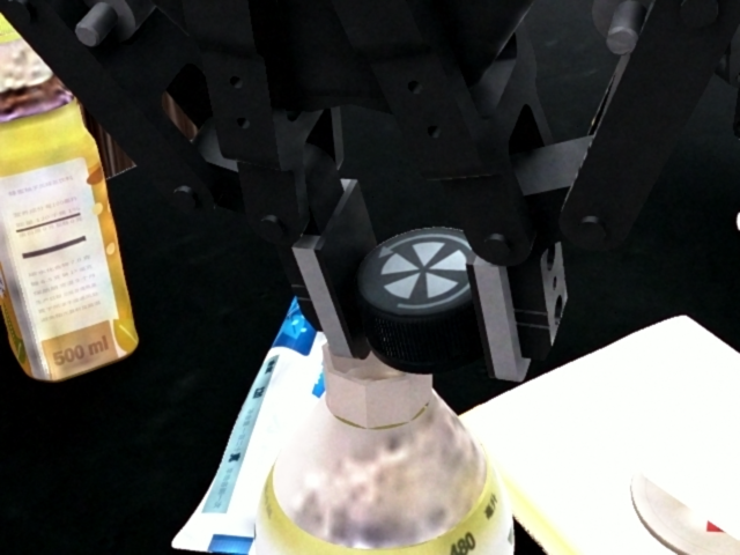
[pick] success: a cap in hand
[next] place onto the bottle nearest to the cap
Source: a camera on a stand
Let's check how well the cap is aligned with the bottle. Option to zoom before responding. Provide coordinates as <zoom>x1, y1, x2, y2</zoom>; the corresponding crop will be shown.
<zoom>330, 160, 680, 510</zoom>
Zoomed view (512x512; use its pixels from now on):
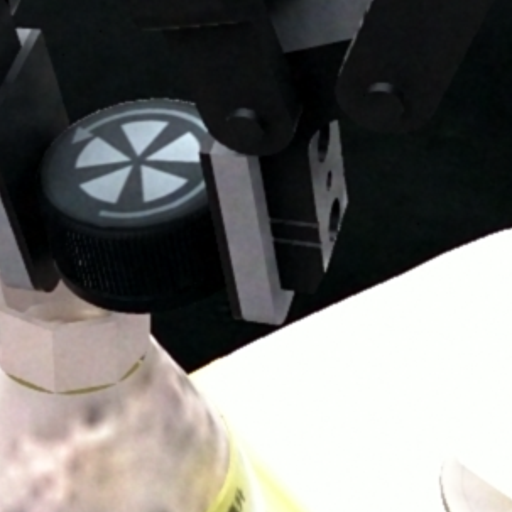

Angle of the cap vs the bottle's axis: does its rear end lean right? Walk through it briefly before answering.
Lower end at (155, 240)
10 mm back along its center line: (144, 191)
If it were straight, that would be at (154, 186)
The difference has a component of 10.6 px left
At about 6.69 px/mm, that's 10.6 / 6.69 = 1.6 mm
Its rear end leans asin(1.6 / 10) = 9° that way, so its lower end points right
Final answer: No

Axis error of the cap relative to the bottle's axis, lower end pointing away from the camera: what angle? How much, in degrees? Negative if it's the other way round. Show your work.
If it were straight, the cap would be seen about 54° from end-on
It's seen about 48° from end-on
Its rear end leans 54 - 48 = 6° closer to the camera, so its lower end points farther from the camera
Final answer: 6

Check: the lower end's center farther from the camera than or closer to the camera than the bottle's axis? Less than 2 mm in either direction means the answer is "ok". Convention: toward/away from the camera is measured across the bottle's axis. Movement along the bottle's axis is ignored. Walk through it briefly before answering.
Lower end at (155, 240), bottle at (68, 279)
Gap along the axis ≈ 9.1 mm
Pushed straight on, it lands at (155, 287)
Its miss has a component of 9.9 px closer to the camera
Scale that way ≈ 3.86 px/mm
Offset = 9.9 / 3.86 = 2.6 mm
Final answer: Closer
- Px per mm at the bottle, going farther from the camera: 3.8
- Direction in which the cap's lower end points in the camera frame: [0.20, 0.75, 0.63]
